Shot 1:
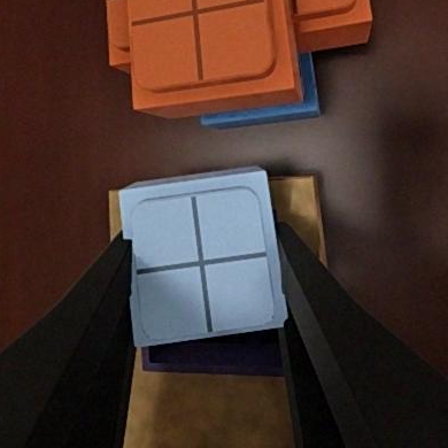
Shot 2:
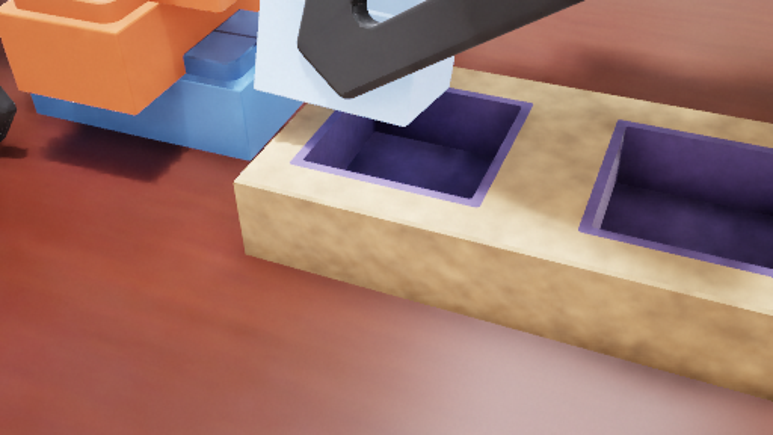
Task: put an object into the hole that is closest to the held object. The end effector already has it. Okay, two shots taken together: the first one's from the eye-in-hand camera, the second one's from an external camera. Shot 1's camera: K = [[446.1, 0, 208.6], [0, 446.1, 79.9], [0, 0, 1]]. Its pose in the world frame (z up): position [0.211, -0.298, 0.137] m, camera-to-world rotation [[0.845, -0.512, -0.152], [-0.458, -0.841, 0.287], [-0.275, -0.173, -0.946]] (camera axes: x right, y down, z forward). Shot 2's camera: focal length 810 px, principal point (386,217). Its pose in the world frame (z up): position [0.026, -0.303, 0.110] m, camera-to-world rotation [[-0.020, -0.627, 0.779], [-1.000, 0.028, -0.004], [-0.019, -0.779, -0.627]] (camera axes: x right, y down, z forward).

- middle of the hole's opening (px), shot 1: (208,290)
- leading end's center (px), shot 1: (203,237)
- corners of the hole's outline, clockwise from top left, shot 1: (142,223), (269,217), (284,367), (149,362)
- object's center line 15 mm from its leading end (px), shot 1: (202,252)
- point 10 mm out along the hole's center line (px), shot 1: (197,302)
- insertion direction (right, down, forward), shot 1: [0.27, 0.17, 0.95]
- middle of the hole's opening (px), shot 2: (417,132)
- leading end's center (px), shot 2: (357,88)
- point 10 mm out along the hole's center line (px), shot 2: (417,89)
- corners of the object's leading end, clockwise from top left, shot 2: (252,89), (318,56), (449,87), (405,127)
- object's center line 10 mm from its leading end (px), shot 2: (363,40)
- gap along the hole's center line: 6 mm
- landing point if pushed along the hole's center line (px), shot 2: (358,115)
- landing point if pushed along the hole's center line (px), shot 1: (210,233)

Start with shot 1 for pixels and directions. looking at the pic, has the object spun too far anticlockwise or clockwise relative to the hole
anticlockwise

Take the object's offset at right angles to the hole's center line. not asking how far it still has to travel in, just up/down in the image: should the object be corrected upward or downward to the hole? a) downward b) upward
a

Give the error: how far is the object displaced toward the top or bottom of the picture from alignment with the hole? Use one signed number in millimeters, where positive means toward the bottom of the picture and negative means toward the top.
-14 mm

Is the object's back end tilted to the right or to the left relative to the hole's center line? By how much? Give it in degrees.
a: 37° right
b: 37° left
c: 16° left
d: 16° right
d

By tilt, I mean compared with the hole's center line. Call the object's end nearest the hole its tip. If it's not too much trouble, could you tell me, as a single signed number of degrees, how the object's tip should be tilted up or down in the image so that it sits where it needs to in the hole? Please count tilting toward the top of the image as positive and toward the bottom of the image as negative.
-2°

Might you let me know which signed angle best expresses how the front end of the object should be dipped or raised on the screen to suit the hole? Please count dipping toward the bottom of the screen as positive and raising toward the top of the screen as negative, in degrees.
+2°
